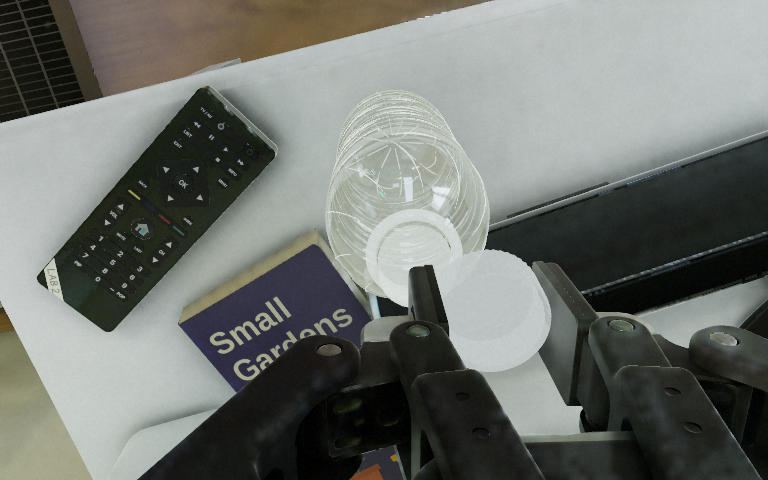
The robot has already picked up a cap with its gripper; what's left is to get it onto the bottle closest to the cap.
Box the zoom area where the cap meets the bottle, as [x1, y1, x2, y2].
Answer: [310, 140, 610, 440]
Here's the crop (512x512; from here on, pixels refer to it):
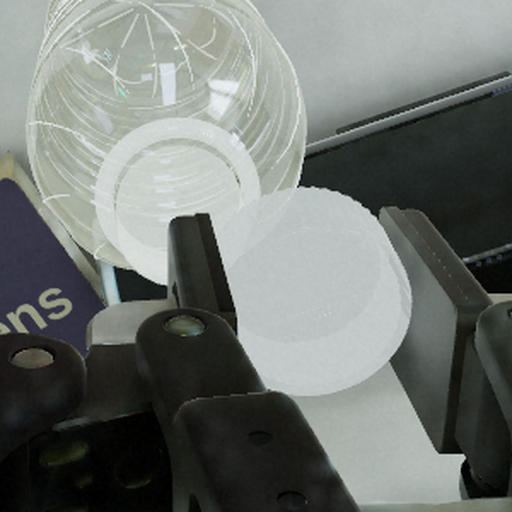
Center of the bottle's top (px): [183, 228]
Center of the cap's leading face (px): [298, 271]
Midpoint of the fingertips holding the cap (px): [289, 268]
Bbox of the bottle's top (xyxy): [117, 166, 249, 287]
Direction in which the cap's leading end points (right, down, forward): [-0.02, -0.38, 0.92]
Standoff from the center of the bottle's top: 26.5 mm
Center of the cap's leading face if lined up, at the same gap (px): [195, 298]
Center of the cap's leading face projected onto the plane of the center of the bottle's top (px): [272, 204]
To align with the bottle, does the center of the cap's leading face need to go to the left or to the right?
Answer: Left
